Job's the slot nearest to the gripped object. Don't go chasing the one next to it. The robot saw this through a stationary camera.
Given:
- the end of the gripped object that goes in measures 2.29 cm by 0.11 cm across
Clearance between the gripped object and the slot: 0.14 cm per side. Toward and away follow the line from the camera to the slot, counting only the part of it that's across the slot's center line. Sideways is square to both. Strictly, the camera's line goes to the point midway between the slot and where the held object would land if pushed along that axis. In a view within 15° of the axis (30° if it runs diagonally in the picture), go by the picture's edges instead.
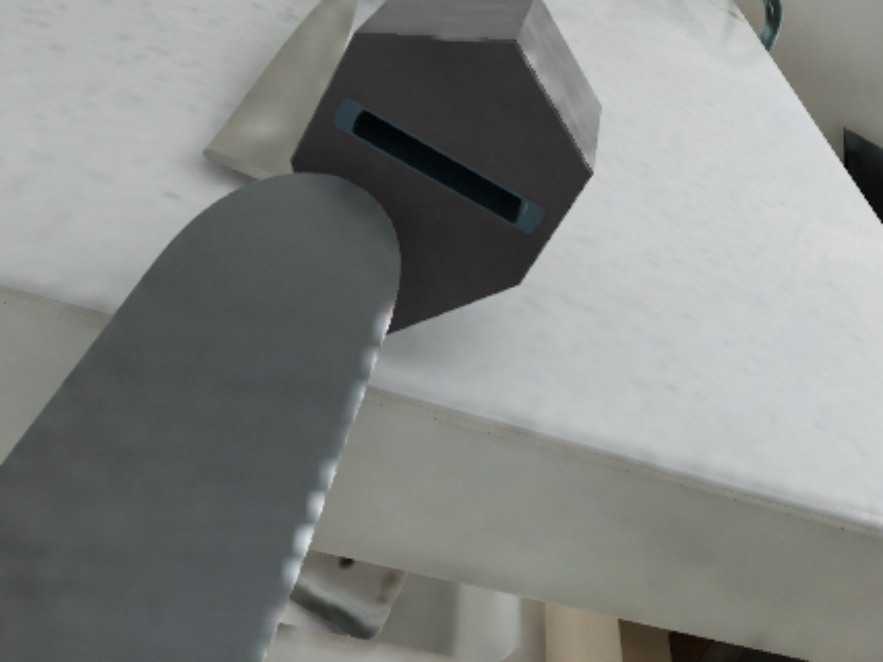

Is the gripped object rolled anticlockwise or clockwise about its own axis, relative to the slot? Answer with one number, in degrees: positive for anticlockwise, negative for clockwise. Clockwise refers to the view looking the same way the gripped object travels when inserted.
14
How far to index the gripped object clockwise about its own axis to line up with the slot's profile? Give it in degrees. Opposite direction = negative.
14
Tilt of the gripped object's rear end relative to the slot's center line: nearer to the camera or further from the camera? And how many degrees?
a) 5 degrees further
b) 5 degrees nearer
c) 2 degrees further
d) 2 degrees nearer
a
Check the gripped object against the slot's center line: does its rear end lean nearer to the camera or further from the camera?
further
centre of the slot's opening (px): [441, 168]
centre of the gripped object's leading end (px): [336, 179]
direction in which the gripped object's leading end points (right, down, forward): [0.01, -0.56, 0.83]
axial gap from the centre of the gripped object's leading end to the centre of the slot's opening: 16 mm
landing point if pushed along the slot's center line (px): [368, 135]
